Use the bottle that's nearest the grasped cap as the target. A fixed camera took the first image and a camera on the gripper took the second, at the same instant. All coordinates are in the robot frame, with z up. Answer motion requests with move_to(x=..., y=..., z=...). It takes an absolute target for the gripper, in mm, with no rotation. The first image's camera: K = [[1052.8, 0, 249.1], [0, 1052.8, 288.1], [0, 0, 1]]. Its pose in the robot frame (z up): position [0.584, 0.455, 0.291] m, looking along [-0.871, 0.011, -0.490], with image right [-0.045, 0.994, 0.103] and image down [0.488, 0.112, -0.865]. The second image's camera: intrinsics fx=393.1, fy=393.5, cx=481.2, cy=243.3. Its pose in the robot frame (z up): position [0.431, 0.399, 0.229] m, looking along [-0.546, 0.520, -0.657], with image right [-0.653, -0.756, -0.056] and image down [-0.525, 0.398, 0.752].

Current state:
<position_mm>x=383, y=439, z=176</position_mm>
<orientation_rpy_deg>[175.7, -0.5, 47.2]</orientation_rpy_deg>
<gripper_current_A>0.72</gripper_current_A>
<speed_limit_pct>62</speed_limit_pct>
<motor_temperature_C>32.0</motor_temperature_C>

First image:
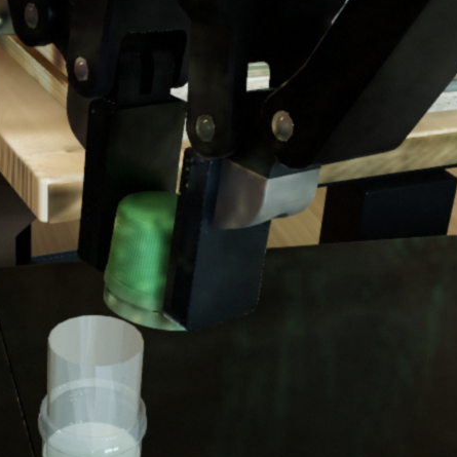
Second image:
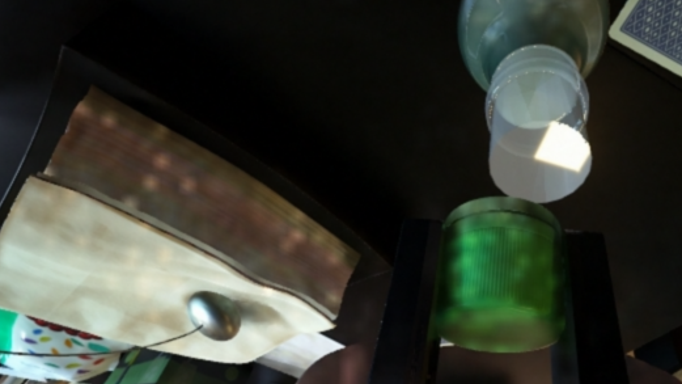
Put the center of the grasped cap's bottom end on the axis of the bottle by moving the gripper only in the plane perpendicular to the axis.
move_to(x=387, y=426, z=176)
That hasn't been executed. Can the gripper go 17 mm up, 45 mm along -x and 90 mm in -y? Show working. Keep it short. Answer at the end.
Now at x=383, y=439, z=176
Move by x=-45, y=-90, z=17
x: 383 - 45 = 338
y: 439 - 90 = 349
z: 176 + 17 = 193
Final answer: move_to(x=338, y=349, z=193)
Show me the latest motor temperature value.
32.0 C
